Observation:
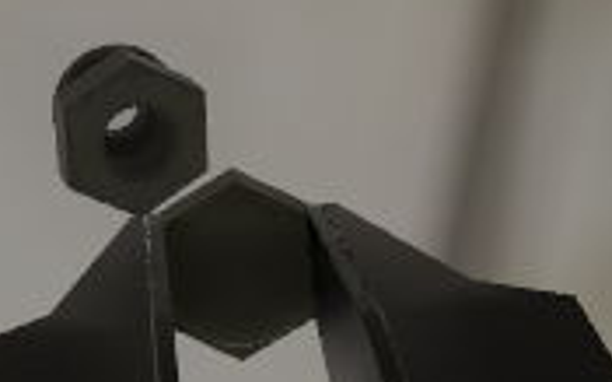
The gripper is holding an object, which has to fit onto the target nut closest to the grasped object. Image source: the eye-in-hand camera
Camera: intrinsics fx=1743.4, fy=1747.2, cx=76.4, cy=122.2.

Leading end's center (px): [234, 253]
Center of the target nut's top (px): [139, 141]
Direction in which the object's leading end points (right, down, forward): [0.00, -0.30, 0.96]
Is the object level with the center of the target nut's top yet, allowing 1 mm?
No
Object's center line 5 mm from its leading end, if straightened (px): [254, 275]
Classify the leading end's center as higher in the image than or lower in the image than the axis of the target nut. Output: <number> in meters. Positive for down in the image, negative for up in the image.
+0.0002
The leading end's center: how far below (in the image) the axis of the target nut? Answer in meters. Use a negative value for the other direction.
+0.0002
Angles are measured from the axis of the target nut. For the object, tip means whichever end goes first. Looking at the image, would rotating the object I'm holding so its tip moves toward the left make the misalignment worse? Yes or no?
No
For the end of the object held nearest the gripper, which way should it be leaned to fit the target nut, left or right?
right
